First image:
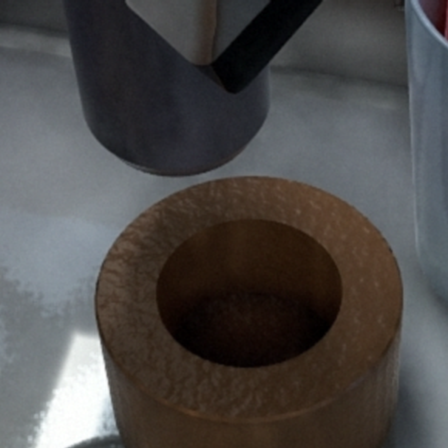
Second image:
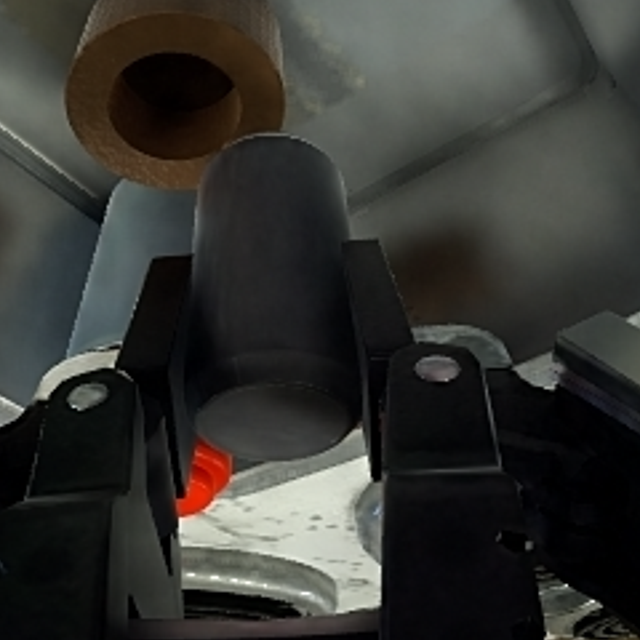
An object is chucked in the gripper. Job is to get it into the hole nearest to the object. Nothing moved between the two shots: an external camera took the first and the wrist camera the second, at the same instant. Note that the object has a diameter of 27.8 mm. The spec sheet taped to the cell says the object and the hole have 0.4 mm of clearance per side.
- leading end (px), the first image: x=179, y=115
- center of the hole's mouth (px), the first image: x=249, y=291
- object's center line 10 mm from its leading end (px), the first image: x=173, y=69
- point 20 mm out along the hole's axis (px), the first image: x=244, y=207
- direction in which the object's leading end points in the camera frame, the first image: [-0.02, 0.54, 0.84]
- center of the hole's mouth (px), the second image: x=173, y=109
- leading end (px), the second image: x=271, y=181
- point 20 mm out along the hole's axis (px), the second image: x=166, y=169
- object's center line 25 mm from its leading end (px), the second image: x=272, y=275
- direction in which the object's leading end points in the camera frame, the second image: [0.01, -0.77, 0.64]
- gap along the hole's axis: 20.2 mm
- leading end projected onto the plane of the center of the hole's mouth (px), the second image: x=268, y=120
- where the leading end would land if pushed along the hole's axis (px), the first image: x=188, y=202
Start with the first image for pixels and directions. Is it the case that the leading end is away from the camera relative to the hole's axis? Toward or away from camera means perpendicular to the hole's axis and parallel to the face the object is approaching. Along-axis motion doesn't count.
yes
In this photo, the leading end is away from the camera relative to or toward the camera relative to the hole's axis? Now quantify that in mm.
away, 18.5 mm
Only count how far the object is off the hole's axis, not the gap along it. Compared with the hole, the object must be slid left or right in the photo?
Right
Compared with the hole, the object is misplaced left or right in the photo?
Left
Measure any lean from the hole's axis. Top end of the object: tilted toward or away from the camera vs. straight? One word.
toward
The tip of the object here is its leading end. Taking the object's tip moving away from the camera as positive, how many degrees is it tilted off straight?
2°
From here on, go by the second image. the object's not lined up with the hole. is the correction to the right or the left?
to the left
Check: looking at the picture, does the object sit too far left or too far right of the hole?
Too far right
